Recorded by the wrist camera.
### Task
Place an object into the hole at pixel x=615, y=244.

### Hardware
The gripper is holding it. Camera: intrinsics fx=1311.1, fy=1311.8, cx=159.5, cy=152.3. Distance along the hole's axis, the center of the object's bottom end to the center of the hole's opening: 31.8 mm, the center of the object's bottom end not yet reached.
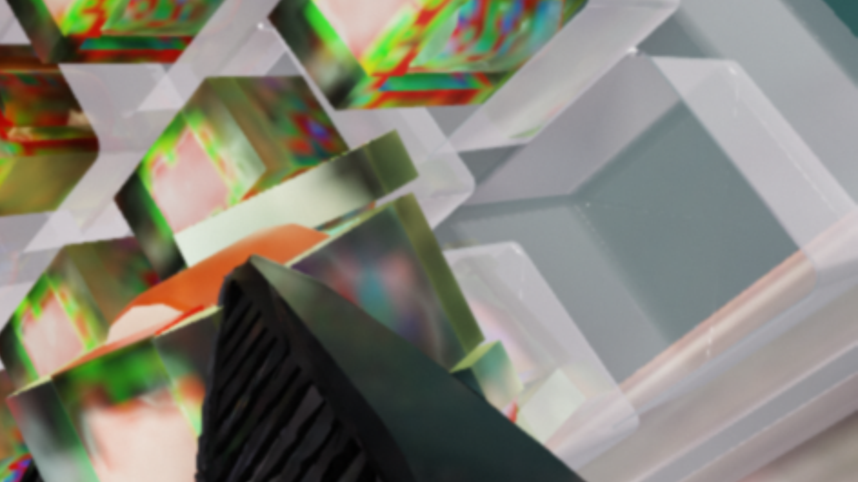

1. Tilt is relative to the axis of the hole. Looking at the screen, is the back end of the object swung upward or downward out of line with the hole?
downward

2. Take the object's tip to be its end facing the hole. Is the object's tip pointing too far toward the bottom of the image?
No

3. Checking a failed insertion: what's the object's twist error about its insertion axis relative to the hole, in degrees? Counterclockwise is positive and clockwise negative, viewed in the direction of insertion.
-17°

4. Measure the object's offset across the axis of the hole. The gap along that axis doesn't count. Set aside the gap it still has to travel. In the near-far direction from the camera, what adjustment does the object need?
Move it nearer the camera.

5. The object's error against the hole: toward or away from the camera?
Away

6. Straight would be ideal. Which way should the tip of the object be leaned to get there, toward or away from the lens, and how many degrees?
Toward the lens, 7°

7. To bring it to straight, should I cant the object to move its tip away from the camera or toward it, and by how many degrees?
Tip toward the camera, 7°

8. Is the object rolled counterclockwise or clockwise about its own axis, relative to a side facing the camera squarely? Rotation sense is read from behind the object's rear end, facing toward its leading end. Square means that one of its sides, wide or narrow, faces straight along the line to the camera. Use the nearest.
clockwise

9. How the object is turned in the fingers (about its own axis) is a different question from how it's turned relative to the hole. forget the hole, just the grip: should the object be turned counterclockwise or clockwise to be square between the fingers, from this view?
counterclockwise

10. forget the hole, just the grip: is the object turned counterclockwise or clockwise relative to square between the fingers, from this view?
clockwise

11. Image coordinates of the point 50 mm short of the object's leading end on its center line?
(152, 439)

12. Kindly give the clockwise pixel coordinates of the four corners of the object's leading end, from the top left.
(252, 212), (400, 143), (510, 364), (350, 413)

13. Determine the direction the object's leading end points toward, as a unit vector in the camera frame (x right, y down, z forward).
[0.58, -0.24, 0.77]

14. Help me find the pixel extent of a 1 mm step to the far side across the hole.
6.6

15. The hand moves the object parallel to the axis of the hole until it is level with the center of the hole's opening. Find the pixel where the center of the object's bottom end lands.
(505, 258)

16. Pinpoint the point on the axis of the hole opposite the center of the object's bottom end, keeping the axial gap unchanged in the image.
(489, 270)

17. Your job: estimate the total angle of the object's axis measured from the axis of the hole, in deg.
15°
